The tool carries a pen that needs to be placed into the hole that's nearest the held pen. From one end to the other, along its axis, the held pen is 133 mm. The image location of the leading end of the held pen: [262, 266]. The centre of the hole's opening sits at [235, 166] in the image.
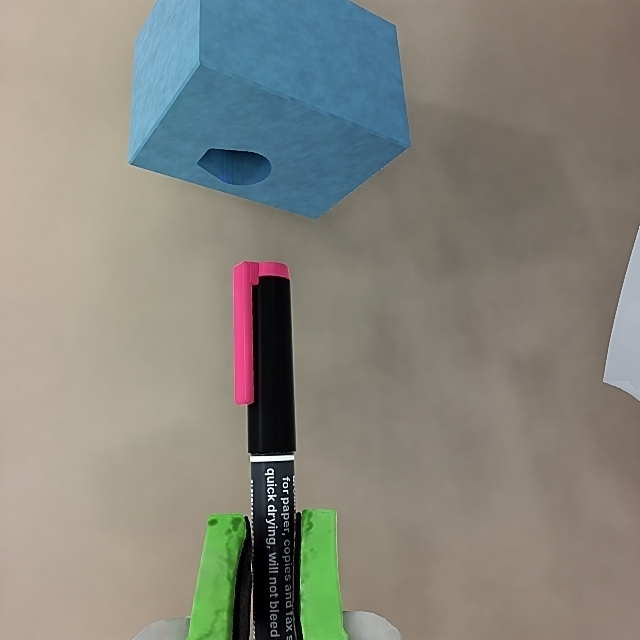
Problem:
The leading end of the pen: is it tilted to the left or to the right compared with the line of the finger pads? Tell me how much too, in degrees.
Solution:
0°
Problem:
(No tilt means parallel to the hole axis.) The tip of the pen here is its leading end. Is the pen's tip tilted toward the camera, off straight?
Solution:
Yes.
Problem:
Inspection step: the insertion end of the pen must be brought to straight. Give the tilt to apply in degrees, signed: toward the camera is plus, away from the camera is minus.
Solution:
-10°
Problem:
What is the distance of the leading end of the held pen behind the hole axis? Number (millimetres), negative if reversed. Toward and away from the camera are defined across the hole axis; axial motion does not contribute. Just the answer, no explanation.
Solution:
0.4
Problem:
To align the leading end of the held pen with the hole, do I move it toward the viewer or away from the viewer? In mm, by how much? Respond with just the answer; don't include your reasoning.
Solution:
Toward, 0.4 mm
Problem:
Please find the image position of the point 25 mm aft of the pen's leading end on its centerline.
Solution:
[264, 368]
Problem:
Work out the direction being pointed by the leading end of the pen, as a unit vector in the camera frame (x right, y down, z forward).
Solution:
[-0.04, -0.98, 0.18]
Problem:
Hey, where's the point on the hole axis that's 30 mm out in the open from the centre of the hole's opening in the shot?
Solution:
[237, 272]
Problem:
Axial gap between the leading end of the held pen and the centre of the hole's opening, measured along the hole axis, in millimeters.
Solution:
28.1 mm
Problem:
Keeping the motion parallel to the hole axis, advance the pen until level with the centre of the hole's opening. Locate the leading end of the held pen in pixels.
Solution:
[259, 168]
